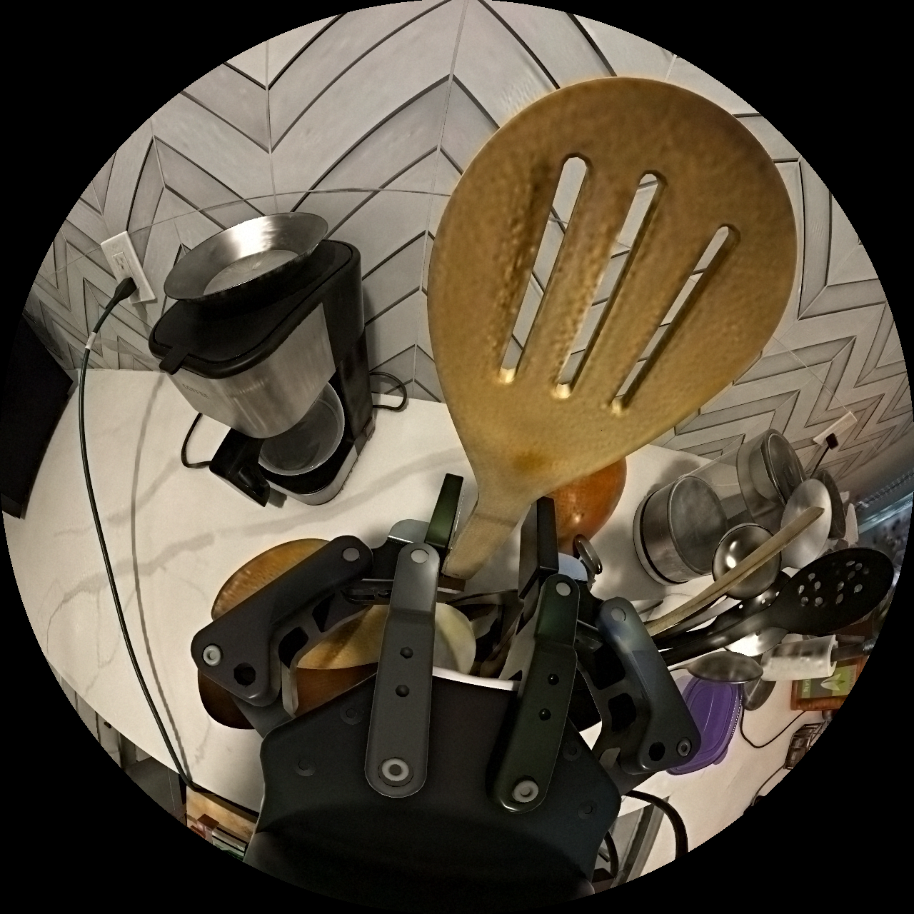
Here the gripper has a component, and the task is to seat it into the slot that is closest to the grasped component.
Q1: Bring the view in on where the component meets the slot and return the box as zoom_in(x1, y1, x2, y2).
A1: zoom_in(390, 520, 490, 620)
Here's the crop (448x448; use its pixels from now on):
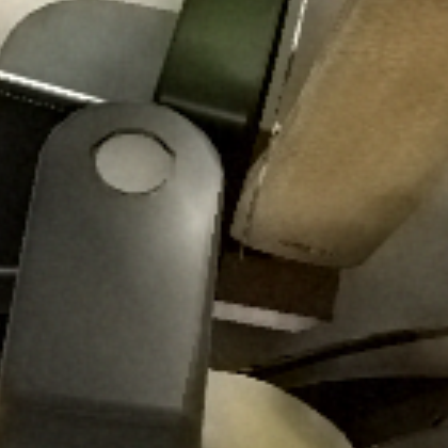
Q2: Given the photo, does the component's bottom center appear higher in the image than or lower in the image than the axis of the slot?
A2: Lower
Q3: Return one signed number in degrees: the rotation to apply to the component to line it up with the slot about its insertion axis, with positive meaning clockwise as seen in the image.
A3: -5
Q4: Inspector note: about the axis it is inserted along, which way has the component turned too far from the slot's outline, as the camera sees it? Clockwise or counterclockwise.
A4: clockwise
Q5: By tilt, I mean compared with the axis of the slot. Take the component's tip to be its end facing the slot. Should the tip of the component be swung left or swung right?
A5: It should be swung left.
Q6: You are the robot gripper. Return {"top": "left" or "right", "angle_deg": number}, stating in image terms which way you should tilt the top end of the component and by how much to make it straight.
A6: {"top": "right", "angle_deg": 3}
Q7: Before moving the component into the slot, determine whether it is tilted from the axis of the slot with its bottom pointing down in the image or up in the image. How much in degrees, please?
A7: Down, 3°
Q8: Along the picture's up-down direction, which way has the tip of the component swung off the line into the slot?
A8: Downward
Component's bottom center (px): (290,245)
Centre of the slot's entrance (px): (224,227)
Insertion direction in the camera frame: [-0.15, 0.45, 0.88]
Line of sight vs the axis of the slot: 9°
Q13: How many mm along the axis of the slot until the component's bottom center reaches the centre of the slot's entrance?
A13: Unclear when looking along the axis: about 19 to 51 mm. A look from the side would settle it.
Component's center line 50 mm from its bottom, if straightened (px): (333,215)
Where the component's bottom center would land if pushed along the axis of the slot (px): (272,257)
